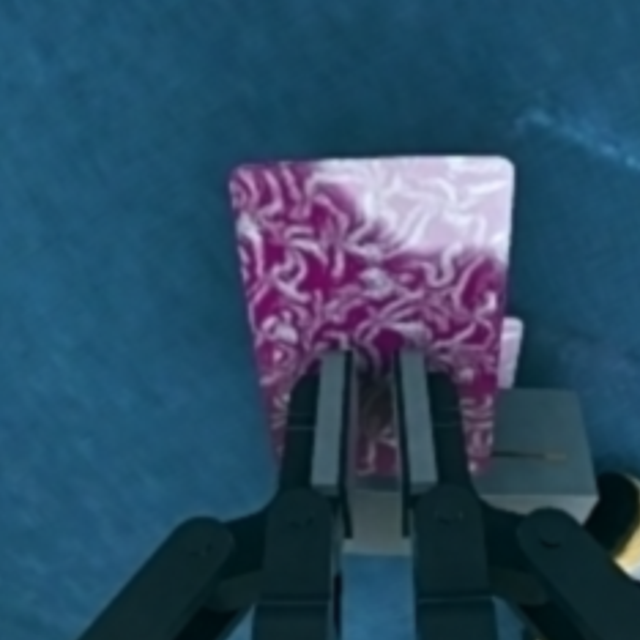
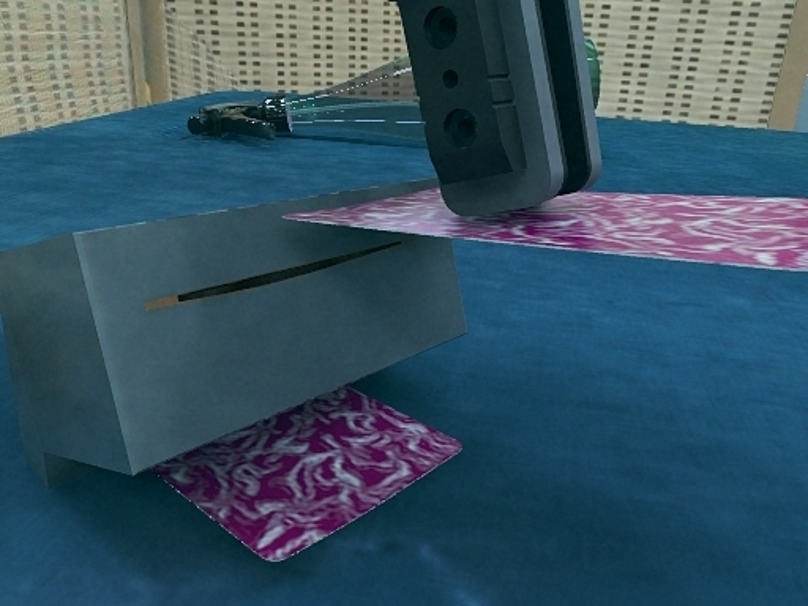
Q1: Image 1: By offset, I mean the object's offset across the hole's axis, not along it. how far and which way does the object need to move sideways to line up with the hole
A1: 17 mm right
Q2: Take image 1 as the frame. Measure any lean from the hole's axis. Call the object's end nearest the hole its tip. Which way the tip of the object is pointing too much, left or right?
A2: It points too much to the right.
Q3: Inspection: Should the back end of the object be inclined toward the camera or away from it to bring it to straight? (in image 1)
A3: The back end should be inclined 10° toward the camera.
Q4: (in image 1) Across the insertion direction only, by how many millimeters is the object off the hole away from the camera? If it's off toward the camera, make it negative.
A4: -14 mm
